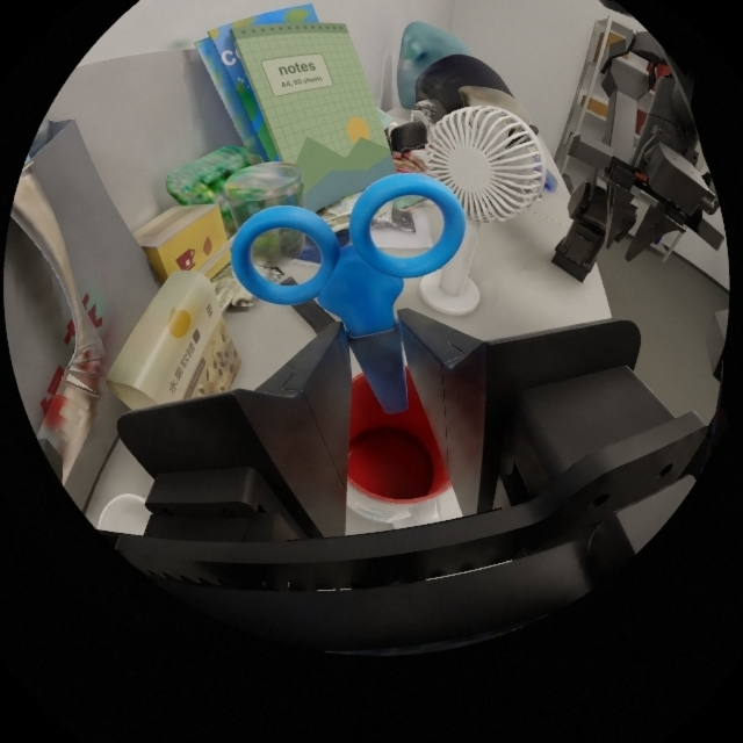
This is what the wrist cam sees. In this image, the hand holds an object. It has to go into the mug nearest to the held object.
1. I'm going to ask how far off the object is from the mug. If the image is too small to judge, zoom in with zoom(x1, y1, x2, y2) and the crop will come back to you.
zoom(220, 240, 540, 560)
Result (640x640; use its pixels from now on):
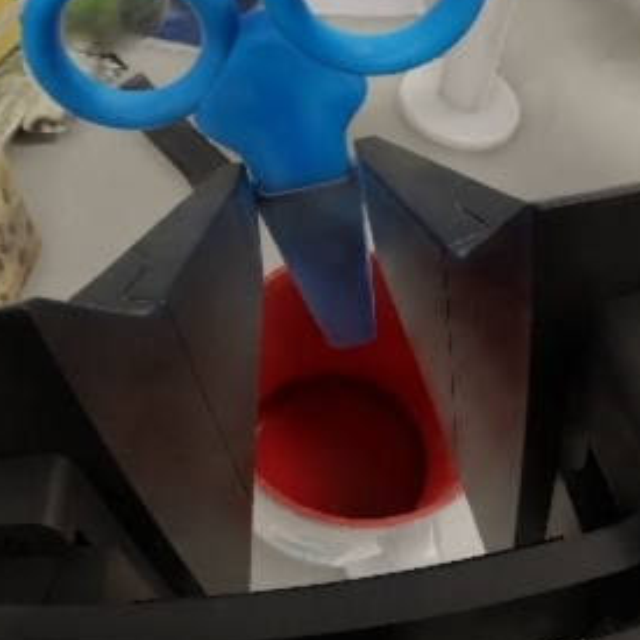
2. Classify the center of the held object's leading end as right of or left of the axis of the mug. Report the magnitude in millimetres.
Left, 5.8 mm
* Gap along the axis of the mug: 0.6 mm
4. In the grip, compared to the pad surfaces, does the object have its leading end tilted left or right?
Right
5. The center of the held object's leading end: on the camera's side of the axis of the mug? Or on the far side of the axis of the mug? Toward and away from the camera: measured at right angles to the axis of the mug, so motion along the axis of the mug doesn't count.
Far side
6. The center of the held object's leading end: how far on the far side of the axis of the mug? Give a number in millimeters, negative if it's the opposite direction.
9.7
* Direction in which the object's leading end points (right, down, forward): [0.19, 0.50, 0.85]
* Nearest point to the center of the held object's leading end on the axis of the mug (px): x=364, y=375
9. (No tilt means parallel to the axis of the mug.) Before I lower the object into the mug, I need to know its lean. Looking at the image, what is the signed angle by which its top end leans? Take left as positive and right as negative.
12°
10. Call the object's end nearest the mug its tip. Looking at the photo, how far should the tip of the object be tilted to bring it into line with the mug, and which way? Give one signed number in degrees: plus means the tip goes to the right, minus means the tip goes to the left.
-12°
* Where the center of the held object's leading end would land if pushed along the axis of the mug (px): x=352, y=339
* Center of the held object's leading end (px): x=352, y=338
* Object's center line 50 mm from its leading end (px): x=323, y=241
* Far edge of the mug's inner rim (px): x=397, y=260
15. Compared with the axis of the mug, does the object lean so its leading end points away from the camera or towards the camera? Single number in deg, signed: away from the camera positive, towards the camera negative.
7
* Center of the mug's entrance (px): x=363, y=376
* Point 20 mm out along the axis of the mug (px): x=375, y=343
